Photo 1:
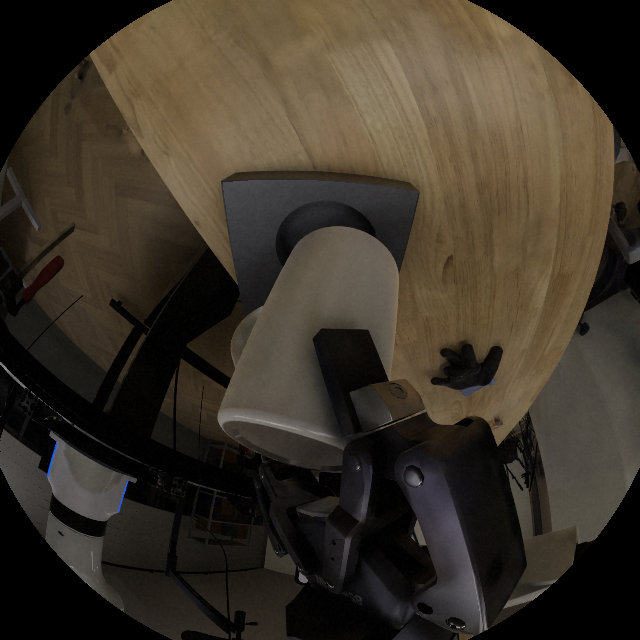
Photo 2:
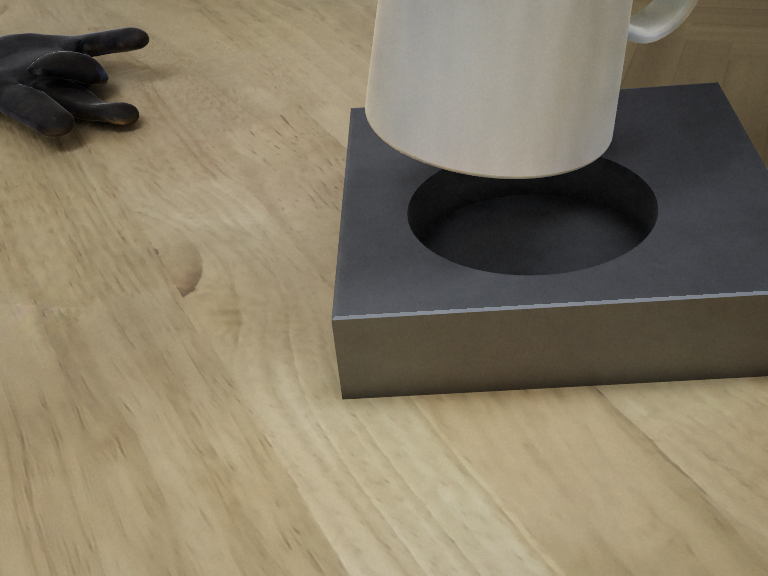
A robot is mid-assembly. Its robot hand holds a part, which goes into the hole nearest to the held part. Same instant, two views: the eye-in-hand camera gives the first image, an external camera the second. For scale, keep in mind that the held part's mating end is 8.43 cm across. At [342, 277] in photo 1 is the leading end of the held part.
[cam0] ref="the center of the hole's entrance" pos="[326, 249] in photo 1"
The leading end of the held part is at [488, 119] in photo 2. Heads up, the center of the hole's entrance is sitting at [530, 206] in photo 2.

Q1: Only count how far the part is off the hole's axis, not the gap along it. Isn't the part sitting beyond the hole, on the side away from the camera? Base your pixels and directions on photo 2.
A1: Yes
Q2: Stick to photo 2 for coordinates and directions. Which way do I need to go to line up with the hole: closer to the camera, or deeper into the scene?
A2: Closer to the camera.
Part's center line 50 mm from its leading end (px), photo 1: [329, 323]
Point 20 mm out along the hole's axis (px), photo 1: [325, 261]
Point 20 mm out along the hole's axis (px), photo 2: [530, 155]
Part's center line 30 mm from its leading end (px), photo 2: [499, 36]
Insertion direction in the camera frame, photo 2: [0.08, 0.82, 0.57]
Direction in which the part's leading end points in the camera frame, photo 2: [-0.07, 0.81, 0.58]
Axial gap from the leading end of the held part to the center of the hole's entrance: 32 mm
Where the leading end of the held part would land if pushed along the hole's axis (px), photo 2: [490, 201]
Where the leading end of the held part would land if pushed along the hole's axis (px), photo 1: [342, 256]
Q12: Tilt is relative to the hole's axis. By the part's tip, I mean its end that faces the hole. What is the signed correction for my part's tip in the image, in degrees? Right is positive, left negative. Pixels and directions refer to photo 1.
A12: -9°
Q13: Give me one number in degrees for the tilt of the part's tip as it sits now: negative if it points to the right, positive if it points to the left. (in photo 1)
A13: -9°
